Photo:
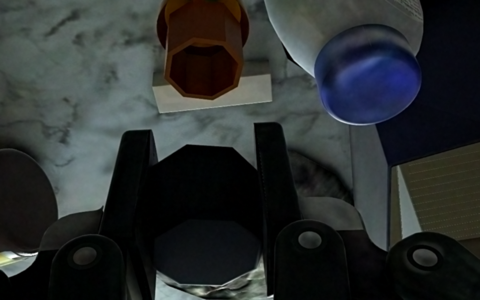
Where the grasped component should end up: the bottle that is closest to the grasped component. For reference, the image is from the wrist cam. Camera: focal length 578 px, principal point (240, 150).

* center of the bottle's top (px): (203, 70)
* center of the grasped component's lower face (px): (204, 181)
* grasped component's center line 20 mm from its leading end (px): (205, 248)
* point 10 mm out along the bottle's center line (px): (204, 94)
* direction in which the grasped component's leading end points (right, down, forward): [-0.06, -0.67, 0.74]
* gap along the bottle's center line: 33.5 mm
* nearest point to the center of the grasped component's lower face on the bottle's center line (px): (205, 162)
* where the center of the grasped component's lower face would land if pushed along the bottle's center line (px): (202, 89)

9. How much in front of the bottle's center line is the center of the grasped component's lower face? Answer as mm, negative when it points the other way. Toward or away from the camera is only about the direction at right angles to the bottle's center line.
-6.6

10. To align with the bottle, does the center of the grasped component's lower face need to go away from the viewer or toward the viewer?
toward

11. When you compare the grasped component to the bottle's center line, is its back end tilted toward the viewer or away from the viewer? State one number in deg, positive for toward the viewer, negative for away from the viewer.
4

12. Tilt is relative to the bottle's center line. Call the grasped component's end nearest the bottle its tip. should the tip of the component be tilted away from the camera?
no
